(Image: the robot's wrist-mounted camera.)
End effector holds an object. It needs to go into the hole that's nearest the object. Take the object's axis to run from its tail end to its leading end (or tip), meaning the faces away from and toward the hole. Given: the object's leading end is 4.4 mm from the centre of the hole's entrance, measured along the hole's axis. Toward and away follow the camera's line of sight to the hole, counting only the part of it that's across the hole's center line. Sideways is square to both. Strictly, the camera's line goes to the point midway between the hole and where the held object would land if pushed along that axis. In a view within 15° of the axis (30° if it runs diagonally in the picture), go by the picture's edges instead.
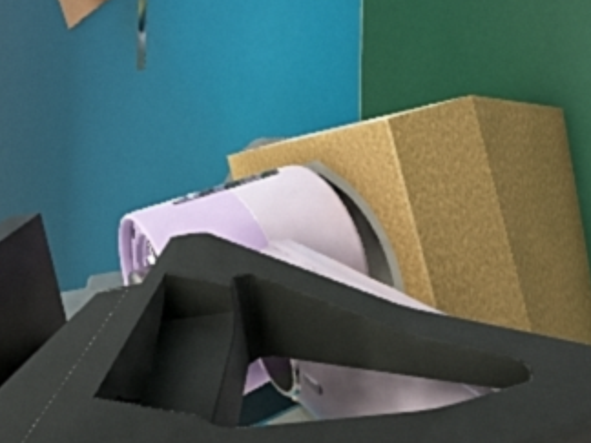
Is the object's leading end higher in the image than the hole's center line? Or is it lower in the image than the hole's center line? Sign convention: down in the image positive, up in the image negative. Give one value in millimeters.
-8.0

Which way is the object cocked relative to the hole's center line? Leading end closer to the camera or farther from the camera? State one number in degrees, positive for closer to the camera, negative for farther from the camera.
2

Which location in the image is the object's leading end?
(316, 248)

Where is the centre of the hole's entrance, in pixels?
(330, 266)

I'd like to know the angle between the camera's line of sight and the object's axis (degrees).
62 degrees

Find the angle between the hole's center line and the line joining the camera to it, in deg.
59 degrees

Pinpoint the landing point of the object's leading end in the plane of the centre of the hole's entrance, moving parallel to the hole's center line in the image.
(325, 244)

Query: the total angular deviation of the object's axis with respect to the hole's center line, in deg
2 degrees
